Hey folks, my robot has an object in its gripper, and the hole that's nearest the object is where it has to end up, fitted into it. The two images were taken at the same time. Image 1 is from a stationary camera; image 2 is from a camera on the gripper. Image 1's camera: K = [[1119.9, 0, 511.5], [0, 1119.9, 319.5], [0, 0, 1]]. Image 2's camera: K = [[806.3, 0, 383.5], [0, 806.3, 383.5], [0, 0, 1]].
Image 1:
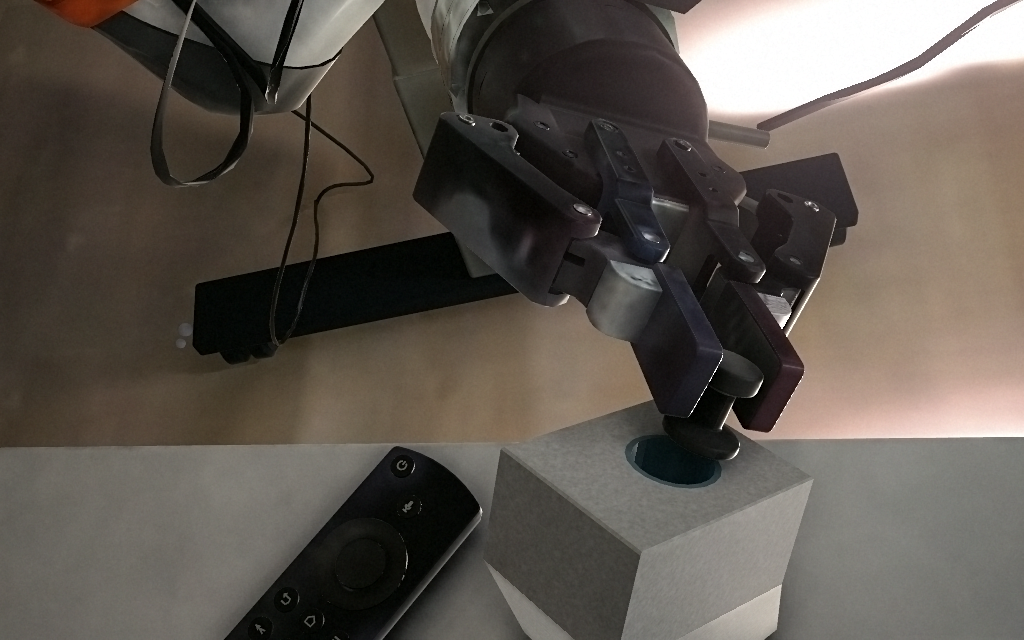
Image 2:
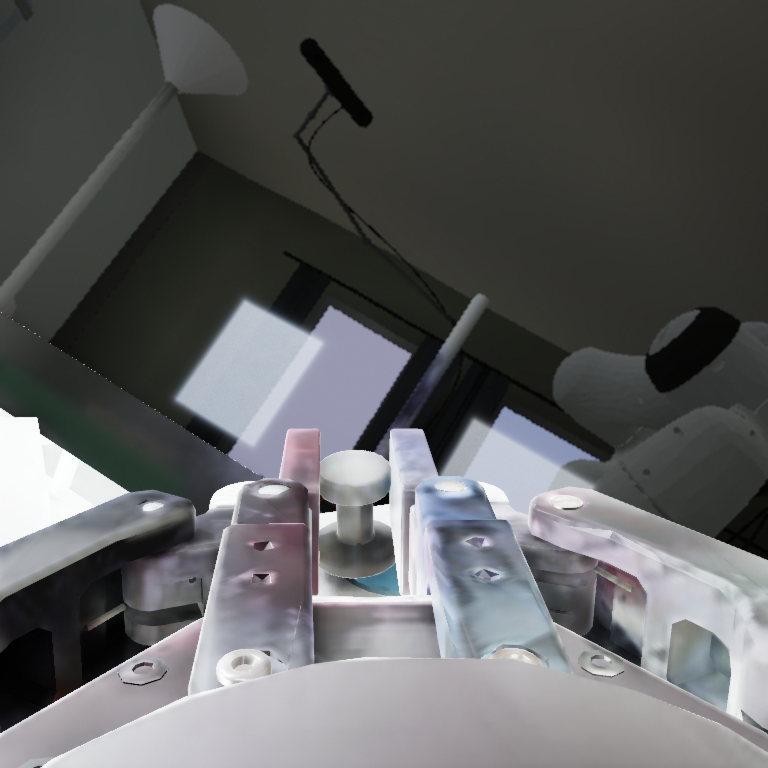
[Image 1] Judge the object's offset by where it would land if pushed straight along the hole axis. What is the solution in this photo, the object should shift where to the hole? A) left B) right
A
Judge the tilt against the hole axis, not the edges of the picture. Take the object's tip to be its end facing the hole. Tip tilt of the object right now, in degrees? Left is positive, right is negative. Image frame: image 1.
+10.2°
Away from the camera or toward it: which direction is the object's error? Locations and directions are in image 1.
Away from the camera.
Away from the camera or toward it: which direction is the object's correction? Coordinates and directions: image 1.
Toward the camera.
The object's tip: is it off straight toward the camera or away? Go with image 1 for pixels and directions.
Toward, by 5.6°.
